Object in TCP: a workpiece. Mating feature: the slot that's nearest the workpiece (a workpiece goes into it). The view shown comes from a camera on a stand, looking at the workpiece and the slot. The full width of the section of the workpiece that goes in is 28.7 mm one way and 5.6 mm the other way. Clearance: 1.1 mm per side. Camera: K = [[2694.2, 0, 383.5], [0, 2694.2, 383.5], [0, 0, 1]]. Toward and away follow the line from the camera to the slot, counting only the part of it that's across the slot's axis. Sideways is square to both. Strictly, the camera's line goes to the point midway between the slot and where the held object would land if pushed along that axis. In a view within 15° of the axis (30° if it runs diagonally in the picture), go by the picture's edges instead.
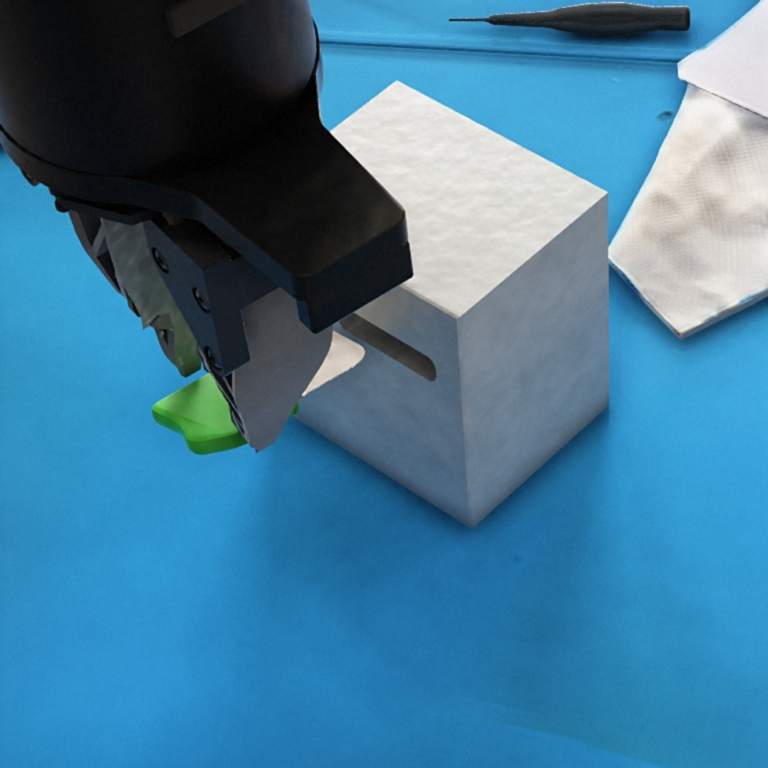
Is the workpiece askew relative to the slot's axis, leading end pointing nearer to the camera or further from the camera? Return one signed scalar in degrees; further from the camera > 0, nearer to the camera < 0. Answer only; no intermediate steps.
-6
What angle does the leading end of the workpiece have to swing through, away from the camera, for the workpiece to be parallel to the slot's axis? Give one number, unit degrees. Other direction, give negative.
+6
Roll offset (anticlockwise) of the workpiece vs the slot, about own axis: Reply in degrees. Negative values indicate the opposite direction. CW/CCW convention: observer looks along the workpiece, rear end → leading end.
+17
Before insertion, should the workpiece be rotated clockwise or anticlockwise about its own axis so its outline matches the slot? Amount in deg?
clockwise, 17°
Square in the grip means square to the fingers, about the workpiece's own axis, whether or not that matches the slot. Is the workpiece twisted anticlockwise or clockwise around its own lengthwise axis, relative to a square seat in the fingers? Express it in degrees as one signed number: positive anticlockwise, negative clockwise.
+16
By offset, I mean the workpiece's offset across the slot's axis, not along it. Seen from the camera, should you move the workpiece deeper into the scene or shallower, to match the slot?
Shallower
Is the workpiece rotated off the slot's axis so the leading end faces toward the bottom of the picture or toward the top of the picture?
down
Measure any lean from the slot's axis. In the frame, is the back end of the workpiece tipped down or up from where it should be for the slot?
up
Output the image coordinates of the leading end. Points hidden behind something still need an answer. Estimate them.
(344, 337)
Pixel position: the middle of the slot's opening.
(386, 343)
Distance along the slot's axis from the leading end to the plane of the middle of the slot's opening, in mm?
2.3 mm
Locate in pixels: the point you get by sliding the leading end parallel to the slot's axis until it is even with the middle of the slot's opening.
(351, 331)
